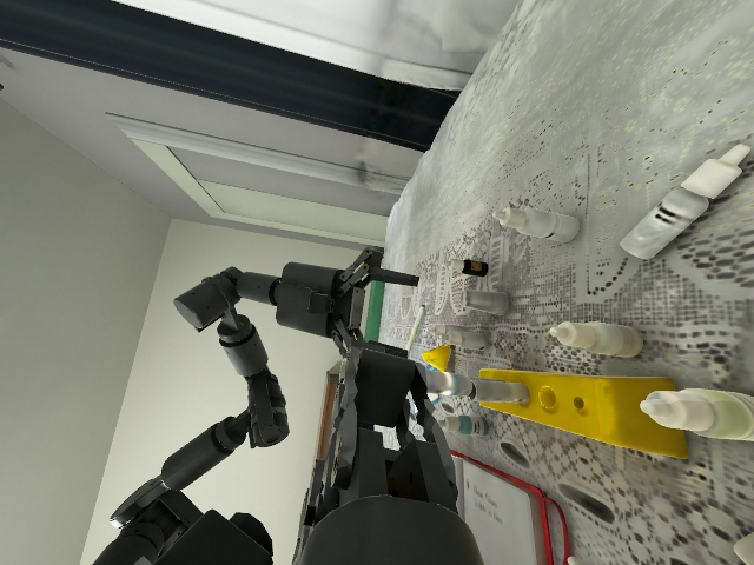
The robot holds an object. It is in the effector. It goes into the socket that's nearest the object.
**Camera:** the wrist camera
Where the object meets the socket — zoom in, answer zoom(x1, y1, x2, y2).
zoom(430, 320, 610, 500)
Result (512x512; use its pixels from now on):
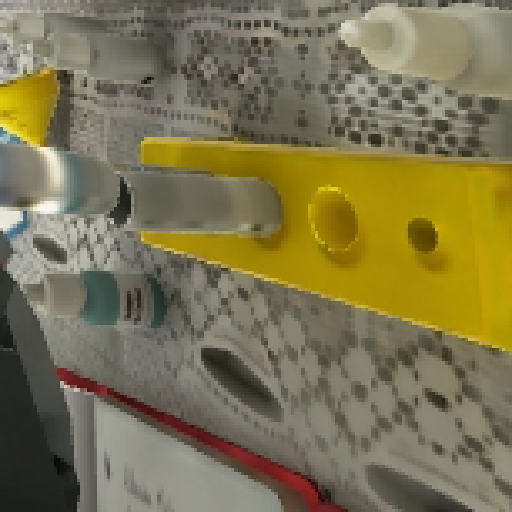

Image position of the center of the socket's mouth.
[332, 219]

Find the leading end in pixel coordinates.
[107, 187]

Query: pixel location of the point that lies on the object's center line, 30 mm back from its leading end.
[10, 175]

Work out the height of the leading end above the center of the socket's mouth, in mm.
66 mm

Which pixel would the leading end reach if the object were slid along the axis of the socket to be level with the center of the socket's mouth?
[322, 207]

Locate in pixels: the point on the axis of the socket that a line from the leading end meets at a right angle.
[113, 198]

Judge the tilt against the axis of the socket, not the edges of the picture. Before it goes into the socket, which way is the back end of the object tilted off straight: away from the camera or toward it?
The back end is tilted 9° toward the camera.

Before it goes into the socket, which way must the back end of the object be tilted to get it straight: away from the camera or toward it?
The back end must be tilted 9° away from the camera.

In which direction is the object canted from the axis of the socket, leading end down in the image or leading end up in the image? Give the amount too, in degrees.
down, 1°

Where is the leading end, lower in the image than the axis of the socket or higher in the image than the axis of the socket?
higher

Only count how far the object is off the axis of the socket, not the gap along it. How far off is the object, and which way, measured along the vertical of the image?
3 mm toward the top
